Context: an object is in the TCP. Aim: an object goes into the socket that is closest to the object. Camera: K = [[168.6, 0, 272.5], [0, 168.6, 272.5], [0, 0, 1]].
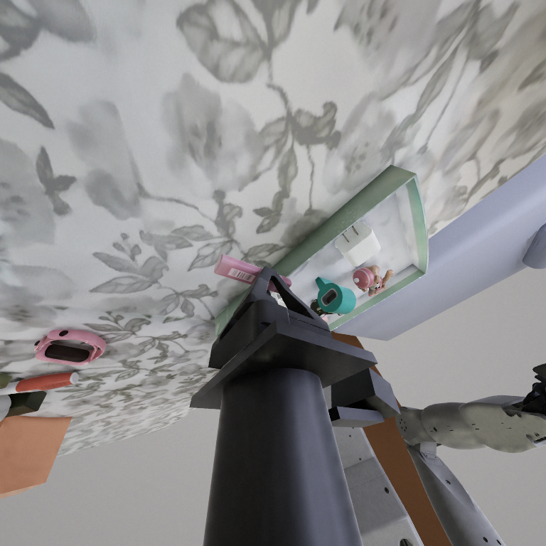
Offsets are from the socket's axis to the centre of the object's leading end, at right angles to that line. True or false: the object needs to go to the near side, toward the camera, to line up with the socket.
False

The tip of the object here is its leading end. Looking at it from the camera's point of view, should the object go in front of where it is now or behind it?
behind

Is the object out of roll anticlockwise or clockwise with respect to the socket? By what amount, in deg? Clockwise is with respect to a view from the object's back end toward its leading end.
2° clockwise

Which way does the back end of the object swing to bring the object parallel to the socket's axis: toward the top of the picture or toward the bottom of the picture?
Down

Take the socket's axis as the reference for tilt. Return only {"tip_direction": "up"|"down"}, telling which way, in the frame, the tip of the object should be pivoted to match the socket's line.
{"tip_direction": "up"}

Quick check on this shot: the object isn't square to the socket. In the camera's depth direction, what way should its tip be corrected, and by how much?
Away from the camera, 5°

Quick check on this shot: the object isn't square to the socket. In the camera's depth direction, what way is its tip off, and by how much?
Toward the camera, 5°

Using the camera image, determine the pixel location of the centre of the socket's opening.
(329, 297)

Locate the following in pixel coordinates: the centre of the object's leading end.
(286, 287)

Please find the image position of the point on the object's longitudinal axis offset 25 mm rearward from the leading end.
(268, 280)

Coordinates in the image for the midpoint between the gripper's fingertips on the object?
(265, 276)

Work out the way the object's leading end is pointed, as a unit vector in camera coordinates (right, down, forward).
[0.81, 0.31, 0.49]

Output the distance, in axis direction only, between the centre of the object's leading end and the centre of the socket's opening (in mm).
82

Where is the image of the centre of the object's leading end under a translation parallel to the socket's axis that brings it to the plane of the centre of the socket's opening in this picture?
(330, 297)
